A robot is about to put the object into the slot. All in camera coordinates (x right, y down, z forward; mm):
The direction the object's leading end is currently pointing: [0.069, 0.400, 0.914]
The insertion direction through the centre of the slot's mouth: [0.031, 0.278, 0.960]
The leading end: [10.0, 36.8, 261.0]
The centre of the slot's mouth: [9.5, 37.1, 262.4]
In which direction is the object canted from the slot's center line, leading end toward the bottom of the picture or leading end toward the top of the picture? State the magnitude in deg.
down, 7°
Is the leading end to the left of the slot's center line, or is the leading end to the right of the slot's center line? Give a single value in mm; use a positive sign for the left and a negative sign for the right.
-1
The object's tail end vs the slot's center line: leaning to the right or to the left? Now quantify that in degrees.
left, 2°
